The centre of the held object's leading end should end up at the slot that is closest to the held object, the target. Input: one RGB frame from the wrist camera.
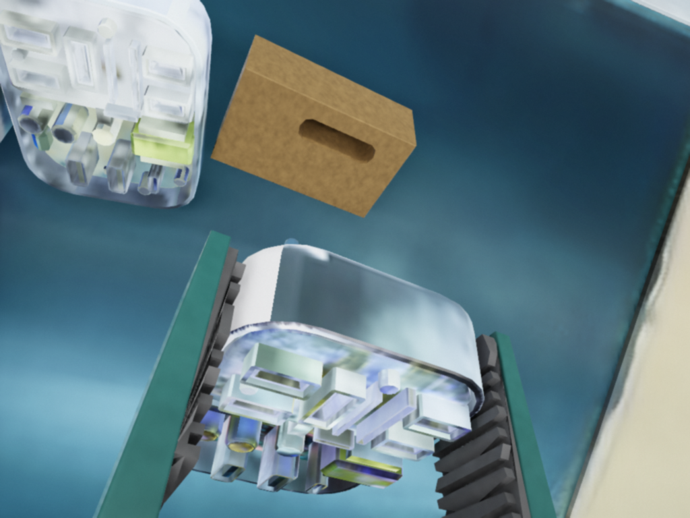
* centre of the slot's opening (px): [337, 142]
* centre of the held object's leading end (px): [320, 251]
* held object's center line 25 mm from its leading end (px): [313, 315]
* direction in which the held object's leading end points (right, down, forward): [0.04, -0.74, 0.67]
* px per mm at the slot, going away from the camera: 2.5
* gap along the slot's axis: 33.4 mm
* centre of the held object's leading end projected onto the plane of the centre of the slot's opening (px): [324, 183]
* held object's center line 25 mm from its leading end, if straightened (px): [315, 315]
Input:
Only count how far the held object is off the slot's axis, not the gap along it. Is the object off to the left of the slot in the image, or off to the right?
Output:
It's off to the left.
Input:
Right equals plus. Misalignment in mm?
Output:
-3.5 mm
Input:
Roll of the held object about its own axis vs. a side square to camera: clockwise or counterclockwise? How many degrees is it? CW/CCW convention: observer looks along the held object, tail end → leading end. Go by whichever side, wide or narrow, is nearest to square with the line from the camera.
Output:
22° clockwise
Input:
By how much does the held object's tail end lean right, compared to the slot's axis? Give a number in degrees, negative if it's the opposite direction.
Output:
-1
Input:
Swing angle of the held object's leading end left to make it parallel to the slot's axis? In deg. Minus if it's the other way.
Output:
1
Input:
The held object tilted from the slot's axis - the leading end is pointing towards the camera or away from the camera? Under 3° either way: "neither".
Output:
neither
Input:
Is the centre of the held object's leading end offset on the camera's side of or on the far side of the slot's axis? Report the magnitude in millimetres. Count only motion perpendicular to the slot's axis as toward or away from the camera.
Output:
18.1 mm to the far side
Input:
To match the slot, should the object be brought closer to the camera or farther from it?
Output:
Closer
